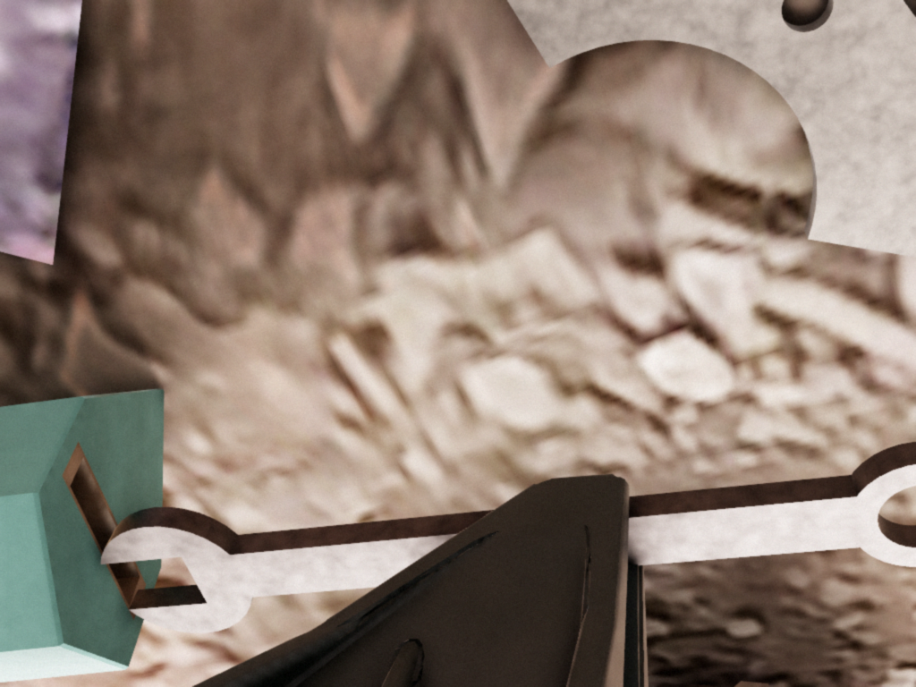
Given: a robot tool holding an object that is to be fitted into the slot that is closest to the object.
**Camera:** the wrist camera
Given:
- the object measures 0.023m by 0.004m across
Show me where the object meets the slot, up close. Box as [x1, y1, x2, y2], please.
[30, 197, 520, 687]
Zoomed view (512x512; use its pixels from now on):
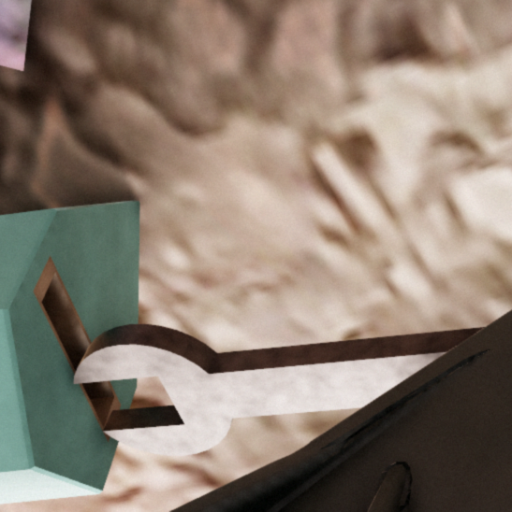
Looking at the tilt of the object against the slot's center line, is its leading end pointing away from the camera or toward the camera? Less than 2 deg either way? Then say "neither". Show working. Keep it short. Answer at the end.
If it were straight, the object would be seen about 66° from end-on
It's seen about 58° from end-on
Its rear end leans 66 - 58 = 8° toward the camera, so its leading end points away from the camera
Answer: away
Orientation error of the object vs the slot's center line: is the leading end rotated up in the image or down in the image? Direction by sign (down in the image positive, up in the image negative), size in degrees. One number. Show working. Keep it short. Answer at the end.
Leading end at (93, 397)
30 mm back along its center line: (284, 380)
If it were straight, that would be at (294, 375)
The difference has a component of 3.3 px down in the image
At about 7.21 px/mm, that's 3.3 / 7.21 = 0.5 mm
Its rear end leans asin(0.5 / 30) = 1° that way, so its leading end points up in the image
Answer: -1
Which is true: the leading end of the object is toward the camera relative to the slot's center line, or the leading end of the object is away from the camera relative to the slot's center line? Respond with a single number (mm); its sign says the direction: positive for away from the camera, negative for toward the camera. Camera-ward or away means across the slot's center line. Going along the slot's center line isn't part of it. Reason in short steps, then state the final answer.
Leading end at (93, 397), slot at (80, 352)
Gap along the axis ≈ 0.7 mm
Pushed straight in, it lands at (89, 398)
Its miss has a component of 6.4 px away from the camera
Scale that way ≈ 3.04 px/mm
Offset = 6.4 / 3.04 = 2.1 mm
Answer: 2.1
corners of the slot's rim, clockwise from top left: (55, 272), (114, 396), (103, 427), (41, 302)
